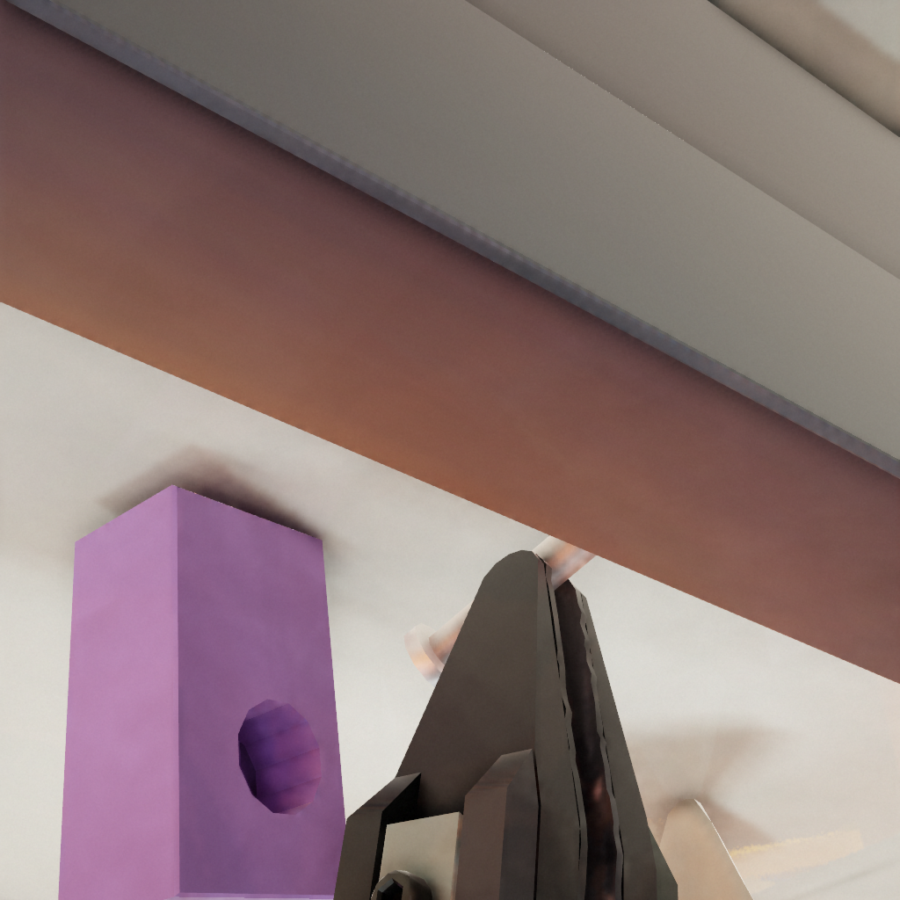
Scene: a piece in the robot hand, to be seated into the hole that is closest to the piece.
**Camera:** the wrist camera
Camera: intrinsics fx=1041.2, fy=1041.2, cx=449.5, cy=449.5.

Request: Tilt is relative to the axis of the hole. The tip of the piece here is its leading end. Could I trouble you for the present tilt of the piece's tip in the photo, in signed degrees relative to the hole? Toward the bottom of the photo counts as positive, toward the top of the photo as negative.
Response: +17.7°

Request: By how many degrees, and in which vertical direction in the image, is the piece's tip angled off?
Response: 17.7° down

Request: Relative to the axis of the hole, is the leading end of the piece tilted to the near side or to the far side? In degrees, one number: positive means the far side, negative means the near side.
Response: -14.1

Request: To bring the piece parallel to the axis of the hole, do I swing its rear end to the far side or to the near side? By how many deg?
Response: near side, 14.1°
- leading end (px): (430, 664)
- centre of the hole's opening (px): (281, 756)
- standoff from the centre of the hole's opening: 28 mm
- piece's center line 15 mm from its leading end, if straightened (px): (528, 626)
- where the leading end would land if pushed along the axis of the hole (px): (272, 726)
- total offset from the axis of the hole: 4 mm
